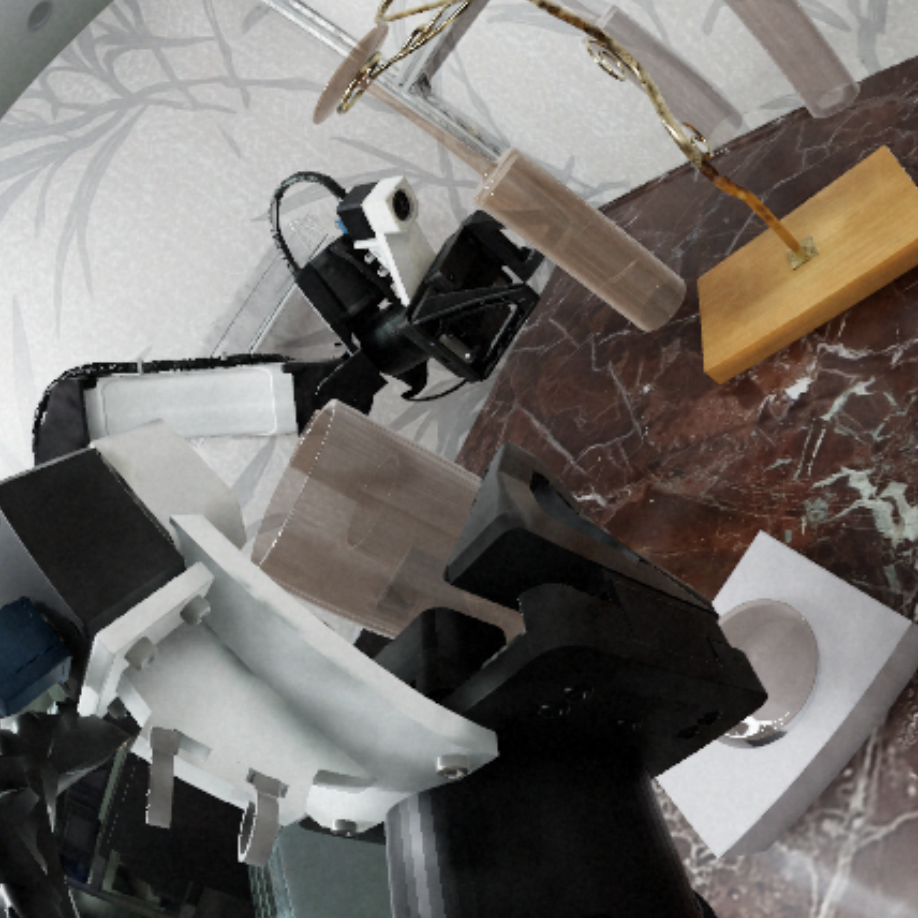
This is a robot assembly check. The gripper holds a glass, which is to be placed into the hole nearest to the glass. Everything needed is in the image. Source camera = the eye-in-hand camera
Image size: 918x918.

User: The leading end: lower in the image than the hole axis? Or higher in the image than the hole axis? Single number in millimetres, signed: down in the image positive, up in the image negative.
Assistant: -3.0
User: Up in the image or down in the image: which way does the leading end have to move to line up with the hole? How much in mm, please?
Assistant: down, 3.0 mm
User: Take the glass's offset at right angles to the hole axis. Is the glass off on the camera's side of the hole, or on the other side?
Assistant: the camera's side
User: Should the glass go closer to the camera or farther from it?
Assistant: Farther
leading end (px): [752, 669]
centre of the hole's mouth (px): [752, 675]
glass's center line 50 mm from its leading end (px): [687, 650]
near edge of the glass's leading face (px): [814, 684]
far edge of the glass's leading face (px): [698, 653]
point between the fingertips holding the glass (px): [469, 512]
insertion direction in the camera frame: [0.76, 0.52, 0.38]
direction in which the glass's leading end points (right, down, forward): [0.76, 0.52, 0.40]
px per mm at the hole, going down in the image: 2.1
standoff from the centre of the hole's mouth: 9.5 mm
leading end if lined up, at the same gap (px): [742, 672]
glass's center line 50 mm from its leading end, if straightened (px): [686, 649]
